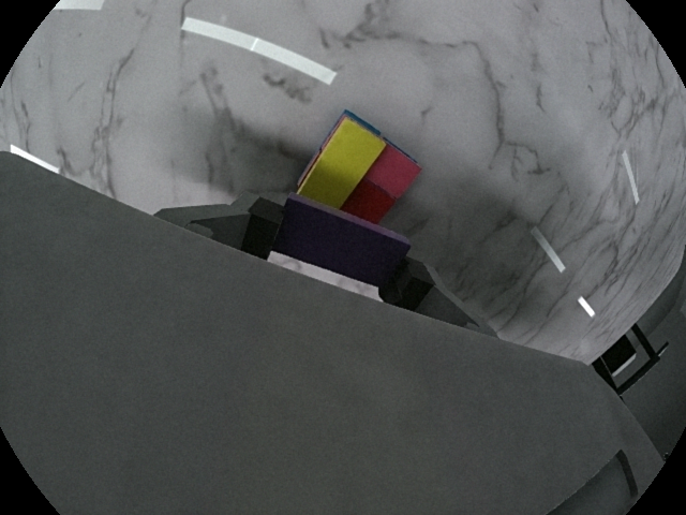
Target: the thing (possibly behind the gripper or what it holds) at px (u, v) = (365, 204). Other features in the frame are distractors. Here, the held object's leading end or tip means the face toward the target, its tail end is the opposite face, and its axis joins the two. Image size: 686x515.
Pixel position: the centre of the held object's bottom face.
(340, 238)
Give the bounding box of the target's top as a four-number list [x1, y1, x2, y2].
[333, 175, 397, 230]
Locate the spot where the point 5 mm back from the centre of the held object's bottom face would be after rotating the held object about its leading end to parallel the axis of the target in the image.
(341, 247)
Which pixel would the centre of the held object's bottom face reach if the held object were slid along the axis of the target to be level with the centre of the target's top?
(336, 196)
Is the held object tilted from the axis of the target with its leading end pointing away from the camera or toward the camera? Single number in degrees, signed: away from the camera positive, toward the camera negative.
7
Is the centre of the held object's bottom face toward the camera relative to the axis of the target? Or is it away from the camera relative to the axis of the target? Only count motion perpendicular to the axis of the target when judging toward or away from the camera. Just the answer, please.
Toward
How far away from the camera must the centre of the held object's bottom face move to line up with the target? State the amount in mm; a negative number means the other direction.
7.2
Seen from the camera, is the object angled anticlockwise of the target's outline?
Yes
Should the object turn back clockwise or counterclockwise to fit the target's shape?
clockwise
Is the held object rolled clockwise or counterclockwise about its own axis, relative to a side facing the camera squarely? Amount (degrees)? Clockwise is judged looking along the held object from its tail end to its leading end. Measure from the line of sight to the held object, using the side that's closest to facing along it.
Clockwise, 27 deg
